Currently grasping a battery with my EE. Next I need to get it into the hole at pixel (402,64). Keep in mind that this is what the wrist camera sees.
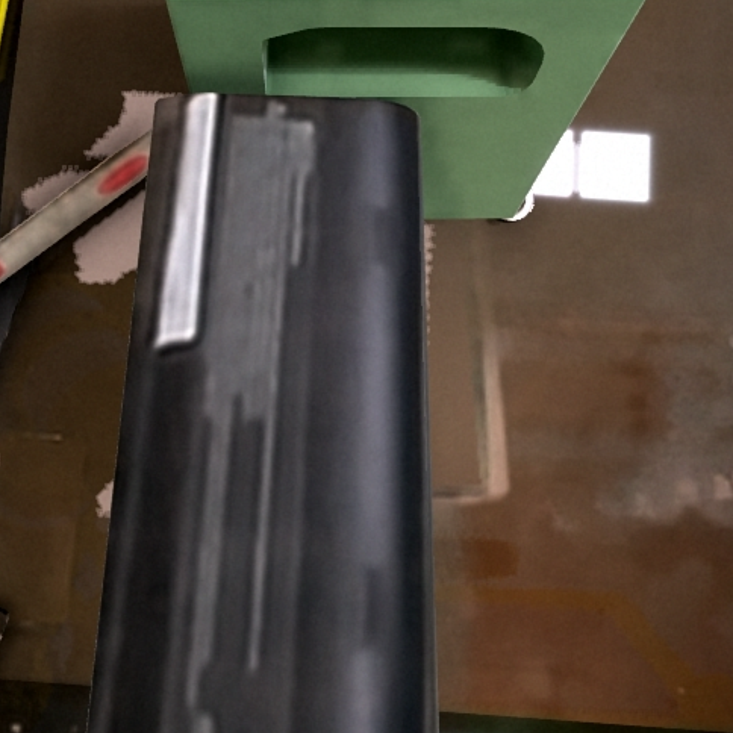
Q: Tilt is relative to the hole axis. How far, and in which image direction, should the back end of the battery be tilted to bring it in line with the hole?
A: 2° to the right
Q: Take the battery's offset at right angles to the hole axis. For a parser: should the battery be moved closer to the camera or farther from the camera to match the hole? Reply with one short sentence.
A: It should be moved closer to the camera.
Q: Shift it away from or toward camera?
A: Toward
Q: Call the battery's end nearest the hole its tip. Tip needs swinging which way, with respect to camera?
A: Away from the camera.
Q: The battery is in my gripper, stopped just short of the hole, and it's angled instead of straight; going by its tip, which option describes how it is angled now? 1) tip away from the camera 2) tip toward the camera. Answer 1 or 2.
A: 2
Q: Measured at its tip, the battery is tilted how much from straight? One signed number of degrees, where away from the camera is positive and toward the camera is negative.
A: -9°
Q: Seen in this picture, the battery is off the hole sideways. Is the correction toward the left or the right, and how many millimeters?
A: Toward the right, 20 mm
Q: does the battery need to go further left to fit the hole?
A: no
